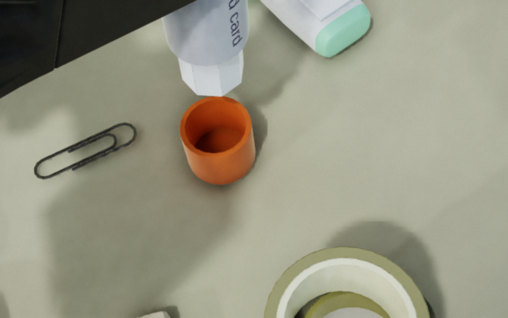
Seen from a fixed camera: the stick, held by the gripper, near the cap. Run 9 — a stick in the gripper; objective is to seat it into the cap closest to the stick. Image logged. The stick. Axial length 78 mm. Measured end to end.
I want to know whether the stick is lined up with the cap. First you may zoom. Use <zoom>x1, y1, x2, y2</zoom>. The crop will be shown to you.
<zoom>130, 0, 350, 220</zoom>
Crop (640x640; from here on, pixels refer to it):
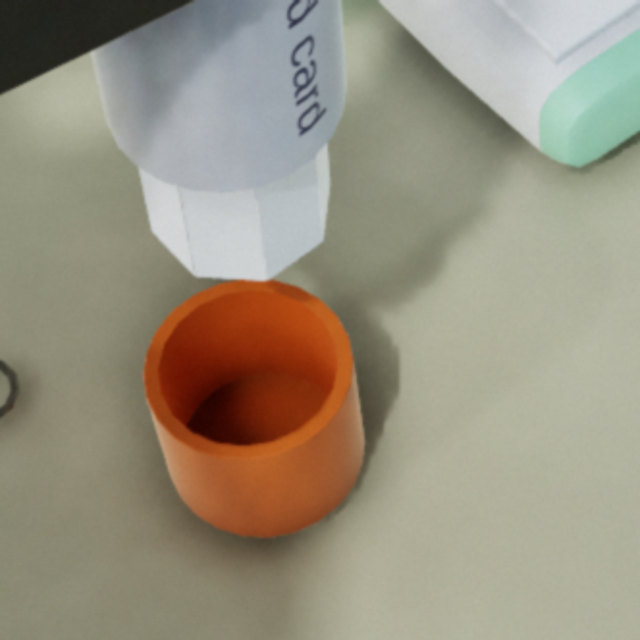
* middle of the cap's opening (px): (247, 366)
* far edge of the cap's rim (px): (232, 292)
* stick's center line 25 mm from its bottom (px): (215, 29)
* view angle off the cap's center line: 32 degrees
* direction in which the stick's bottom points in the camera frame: [0.03, 0.47, 0.88]
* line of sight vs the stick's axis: 35 degrees
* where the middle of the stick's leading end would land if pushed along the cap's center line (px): (270, 350)
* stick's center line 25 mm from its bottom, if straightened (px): (205, 27)
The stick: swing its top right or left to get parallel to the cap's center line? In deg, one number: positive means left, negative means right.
2
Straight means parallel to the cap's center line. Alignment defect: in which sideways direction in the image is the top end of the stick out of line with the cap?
Right
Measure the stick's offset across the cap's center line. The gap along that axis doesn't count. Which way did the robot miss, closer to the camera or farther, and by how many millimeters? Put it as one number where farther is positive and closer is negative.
+1.3 mm
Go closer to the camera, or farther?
Closer.
